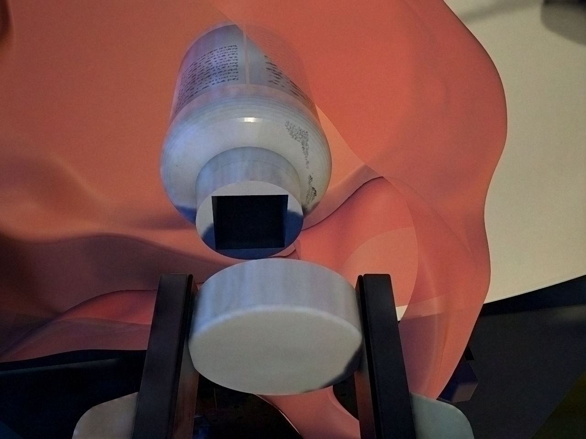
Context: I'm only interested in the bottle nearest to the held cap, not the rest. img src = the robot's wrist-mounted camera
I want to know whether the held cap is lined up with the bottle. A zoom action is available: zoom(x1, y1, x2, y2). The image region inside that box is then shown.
zoom(100, 149, 390, 439)
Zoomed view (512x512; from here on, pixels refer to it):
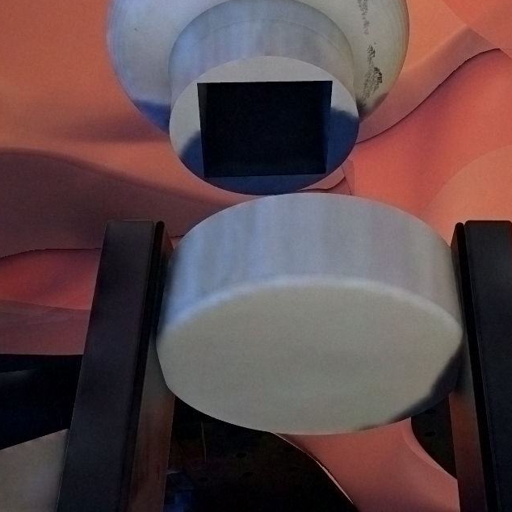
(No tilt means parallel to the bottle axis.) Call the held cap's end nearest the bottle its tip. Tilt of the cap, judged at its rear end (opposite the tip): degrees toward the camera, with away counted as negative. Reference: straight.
-2.4°
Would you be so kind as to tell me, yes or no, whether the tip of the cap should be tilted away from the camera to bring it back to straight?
Yes
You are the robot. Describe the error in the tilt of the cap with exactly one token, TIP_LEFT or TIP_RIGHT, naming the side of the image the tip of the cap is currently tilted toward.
TIP_RIGHT
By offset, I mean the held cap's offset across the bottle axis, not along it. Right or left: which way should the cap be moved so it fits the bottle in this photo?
left
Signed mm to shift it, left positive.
5.6 mm
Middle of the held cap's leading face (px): (313, 286)
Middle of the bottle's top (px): (265, 131)
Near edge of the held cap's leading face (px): (310, 192)
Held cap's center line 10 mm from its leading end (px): (312, 353)
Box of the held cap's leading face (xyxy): [167, 192, 458, 358]
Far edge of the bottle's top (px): (270, 195)
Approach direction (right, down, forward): [-0.10, -0.67, 0.73]
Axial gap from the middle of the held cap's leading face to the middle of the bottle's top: 31.3 mm
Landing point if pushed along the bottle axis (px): (299, 130)
